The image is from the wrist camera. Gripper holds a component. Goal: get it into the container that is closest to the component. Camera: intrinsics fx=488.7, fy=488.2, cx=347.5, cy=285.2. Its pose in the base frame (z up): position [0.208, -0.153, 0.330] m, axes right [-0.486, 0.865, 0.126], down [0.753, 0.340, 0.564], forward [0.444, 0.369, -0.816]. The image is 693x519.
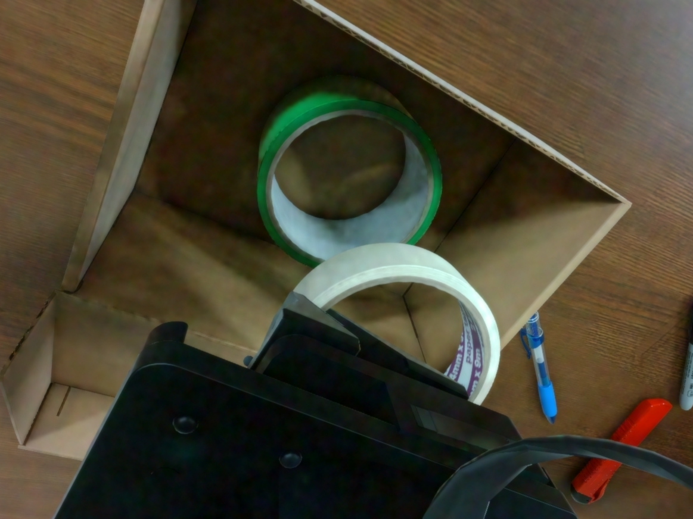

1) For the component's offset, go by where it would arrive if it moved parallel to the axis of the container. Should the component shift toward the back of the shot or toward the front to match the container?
Toward the front

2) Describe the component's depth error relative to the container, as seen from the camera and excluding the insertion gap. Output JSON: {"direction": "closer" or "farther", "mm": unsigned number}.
{"direction": "farther", "mm": 43.6}

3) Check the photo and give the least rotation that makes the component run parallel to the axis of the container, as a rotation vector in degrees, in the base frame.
[-3, 9, 0]

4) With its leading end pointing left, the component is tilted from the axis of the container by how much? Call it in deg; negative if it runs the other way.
4

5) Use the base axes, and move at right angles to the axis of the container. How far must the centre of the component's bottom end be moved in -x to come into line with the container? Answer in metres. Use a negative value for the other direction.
0.0321

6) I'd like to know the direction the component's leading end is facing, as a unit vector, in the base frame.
[0.16, 0.06, -0.99]

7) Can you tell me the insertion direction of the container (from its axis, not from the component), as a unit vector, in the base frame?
[0.00, 0.00, -1.00]

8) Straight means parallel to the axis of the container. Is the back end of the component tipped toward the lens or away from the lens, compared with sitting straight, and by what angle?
Toward the lens, 9°

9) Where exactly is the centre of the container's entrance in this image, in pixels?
(354, 247)

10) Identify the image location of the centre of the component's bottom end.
(378, 339)

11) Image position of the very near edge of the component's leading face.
(352, 247)

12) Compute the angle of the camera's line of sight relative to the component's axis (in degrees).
33

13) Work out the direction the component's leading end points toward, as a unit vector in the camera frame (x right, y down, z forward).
[-0.15, -0.42, 0.90]

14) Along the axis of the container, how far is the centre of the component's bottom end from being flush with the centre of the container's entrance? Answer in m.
0.0083 m

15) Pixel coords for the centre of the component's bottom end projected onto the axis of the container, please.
(357, 257)

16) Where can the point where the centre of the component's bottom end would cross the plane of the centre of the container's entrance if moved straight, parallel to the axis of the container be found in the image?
(375, 327)
